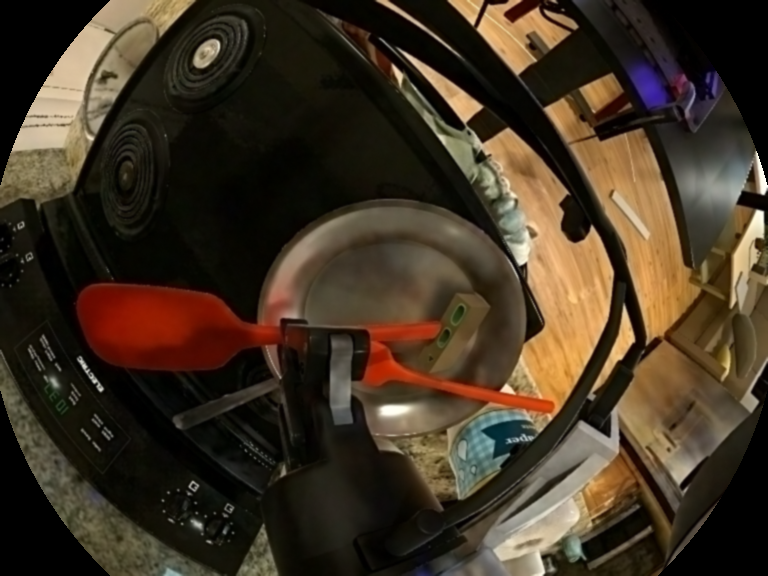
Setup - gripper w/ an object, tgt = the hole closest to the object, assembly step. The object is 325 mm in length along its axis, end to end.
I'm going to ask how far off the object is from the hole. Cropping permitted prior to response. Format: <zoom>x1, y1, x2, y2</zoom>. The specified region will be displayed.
<zoom>360, 280, 460, 380</zoom>
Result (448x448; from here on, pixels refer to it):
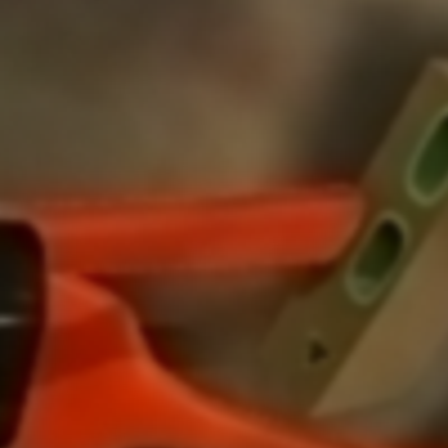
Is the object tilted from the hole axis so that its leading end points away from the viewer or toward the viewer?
Toward
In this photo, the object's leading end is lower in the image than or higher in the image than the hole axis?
Higher
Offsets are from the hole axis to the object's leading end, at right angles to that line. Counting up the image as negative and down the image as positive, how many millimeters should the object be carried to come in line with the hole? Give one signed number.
+9.2 mm
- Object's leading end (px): [350, 222]
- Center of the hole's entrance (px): [376, 258]
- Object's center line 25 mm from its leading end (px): [271, 227]
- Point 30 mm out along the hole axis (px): [291, 267]
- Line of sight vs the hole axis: 40°
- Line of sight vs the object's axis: 45°
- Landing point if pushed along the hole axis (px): [375, 220]
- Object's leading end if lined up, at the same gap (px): [351, 261]
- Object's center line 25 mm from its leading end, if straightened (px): [277, 227]
